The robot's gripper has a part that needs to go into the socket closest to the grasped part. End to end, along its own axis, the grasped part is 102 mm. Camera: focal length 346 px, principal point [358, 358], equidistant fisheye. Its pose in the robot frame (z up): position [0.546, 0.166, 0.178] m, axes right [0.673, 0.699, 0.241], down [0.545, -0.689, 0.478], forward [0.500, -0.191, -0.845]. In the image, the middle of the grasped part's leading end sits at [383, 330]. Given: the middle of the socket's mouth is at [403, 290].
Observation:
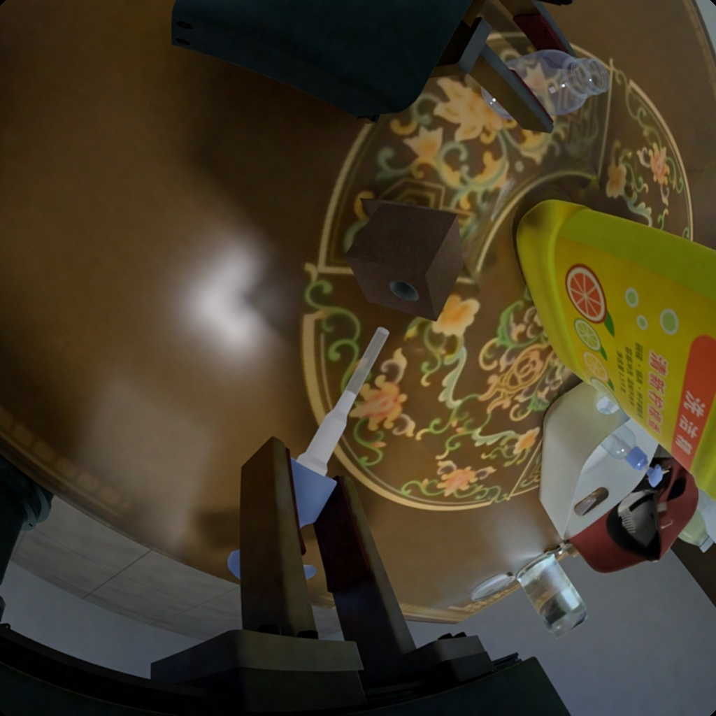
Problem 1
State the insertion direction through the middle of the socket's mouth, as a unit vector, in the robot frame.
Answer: [0.00, 0.86, -0.51]
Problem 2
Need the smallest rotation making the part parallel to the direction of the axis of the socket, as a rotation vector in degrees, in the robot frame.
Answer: [3, 0, 0]
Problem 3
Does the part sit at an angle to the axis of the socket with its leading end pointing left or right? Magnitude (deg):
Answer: 1° left
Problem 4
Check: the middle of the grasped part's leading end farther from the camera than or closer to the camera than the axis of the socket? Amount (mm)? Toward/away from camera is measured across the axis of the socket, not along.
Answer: 9 mm farther
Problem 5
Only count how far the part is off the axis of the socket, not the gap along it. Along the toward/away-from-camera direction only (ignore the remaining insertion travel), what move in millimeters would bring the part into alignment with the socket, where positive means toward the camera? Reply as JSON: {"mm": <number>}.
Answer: {"mm": 9}
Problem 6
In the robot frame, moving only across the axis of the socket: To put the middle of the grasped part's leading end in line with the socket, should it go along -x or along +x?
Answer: -x
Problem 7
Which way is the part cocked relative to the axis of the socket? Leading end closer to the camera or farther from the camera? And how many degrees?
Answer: 2° farther
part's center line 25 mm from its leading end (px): [353, 387]
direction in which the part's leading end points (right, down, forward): [0.45, -0.84, 0.31]
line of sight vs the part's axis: 66°
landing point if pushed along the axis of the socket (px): [399, 301]
